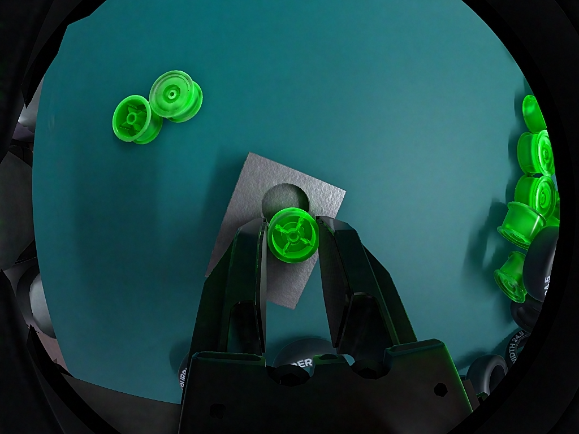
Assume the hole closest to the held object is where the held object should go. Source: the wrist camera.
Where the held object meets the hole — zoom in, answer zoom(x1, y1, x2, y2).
zoom(240, 110, 410, 280)
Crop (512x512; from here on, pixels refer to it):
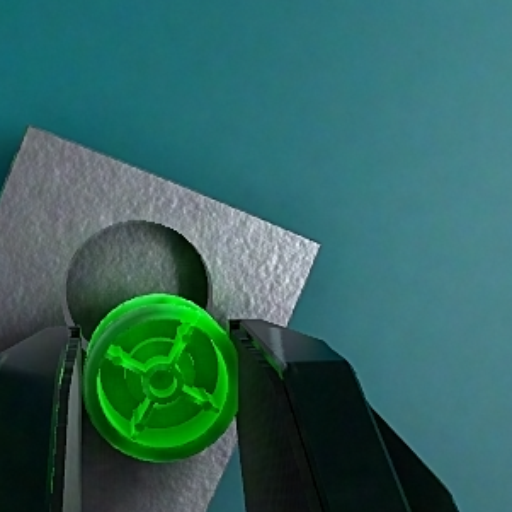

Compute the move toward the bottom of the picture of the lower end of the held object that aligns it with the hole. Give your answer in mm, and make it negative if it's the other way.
-9.3

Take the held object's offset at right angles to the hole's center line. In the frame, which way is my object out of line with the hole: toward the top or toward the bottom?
bottom

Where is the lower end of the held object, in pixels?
[158, 366]

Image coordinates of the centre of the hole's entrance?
[137, 297]

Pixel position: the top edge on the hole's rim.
[137, 220]

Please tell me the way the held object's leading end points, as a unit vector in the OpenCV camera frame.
[-0.04, -0.14, 0.99]

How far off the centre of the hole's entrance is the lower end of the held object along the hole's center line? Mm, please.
Unclear when looking along the axis: probably 0 to 7 mm. A side view would help.

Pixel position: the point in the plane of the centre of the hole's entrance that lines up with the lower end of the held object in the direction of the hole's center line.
[157, 361]
